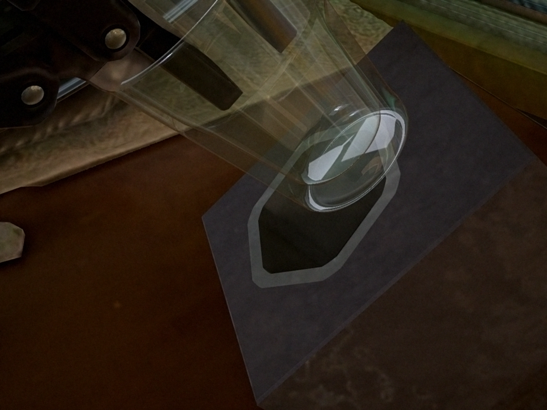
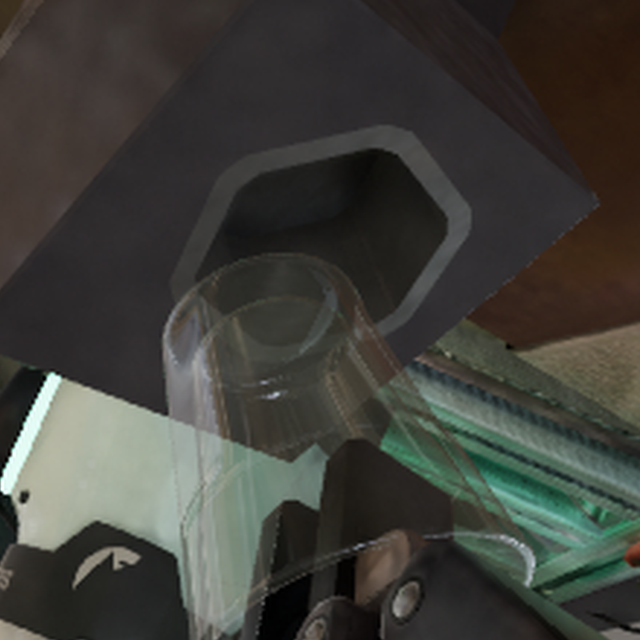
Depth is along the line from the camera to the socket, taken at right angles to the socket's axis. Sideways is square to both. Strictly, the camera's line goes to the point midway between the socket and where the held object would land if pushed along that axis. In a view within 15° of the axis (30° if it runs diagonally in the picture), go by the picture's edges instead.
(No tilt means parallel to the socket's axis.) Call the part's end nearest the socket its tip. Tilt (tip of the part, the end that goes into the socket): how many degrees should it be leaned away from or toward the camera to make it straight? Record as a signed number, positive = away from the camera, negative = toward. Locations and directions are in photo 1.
4°

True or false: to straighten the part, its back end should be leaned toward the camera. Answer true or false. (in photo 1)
true

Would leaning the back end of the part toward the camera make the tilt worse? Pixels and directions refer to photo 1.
No

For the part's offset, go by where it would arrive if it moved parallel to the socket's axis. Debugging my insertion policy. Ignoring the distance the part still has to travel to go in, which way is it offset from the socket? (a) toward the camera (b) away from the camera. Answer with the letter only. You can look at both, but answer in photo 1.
a

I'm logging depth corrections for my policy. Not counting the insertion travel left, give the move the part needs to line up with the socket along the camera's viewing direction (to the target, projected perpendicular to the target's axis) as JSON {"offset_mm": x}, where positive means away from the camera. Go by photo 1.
{"offset_mm": 5.9}

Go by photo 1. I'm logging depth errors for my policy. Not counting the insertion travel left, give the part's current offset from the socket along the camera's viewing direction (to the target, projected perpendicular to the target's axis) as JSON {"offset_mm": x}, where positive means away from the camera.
{"offset_mm": -5.9}

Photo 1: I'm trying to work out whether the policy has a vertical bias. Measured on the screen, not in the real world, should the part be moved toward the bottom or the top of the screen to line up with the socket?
Bottom

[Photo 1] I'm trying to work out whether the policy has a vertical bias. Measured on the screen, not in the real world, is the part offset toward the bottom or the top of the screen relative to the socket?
Top

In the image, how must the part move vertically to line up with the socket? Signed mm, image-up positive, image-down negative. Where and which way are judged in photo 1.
-14.9 mm

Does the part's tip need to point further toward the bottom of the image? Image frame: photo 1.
No
